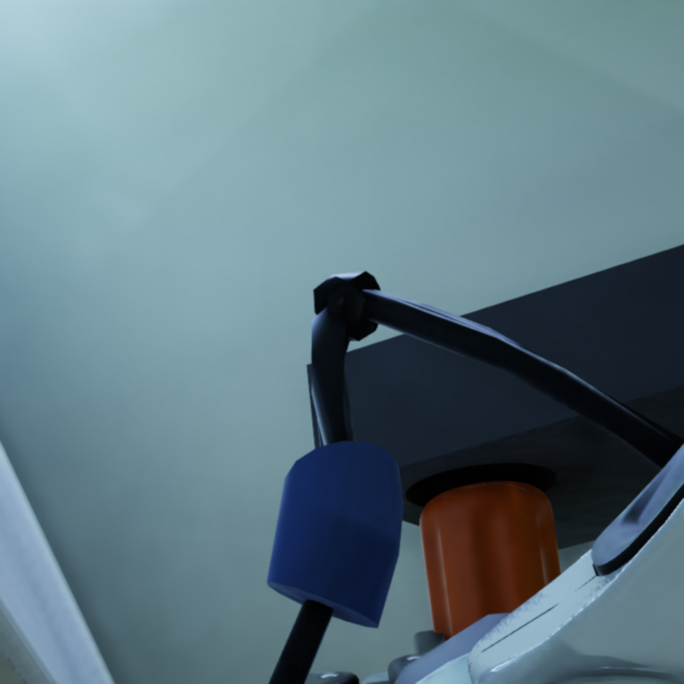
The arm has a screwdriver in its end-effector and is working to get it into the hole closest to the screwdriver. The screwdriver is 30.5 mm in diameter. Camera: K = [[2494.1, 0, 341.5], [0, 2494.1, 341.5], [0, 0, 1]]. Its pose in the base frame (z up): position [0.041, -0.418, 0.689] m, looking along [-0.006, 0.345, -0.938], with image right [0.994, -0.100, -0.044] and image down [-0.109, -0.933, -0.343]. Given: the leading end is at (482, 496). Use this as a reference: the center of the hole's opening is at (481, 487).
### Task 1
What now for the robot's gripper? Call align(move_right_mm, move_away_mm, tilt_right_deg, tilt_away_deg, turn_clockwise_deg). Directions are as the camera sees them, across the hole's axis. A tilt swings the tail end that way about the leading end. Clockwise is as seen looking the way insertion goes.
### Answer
align(-0.1, -0.5, -1, 0, 0)
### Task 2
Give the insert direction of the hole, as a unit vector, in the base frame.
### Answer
[0.00, 1.00, 0.00]
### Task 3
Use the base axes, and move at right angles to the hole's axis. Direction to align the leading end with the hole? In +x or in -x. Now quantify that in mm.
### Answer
-x, 0.1 mm
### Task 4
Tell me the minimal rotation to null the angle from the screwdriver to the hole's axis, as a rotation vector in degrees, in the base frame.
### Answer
[0, 0, -1]
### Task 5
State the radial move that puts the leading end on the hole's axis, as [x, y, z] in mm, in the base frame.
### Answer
[-0.1, 0.0, 0.5]
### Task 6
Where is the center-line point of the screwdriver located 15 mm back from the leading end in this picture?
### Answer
(491, 559)
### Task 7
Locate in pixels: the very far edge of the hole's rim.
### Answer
(484, 508)
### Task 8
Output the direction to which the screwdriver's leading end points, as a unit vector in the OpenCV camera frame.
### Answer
[-0.11, -0.93, 0.35]
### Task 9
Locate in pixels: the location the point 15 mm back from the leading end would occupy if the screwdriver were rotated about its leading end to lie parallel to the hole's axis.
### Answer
(490, 559)
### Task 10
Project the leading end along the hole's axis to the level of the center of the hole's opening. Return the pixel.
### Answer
(481, 487)
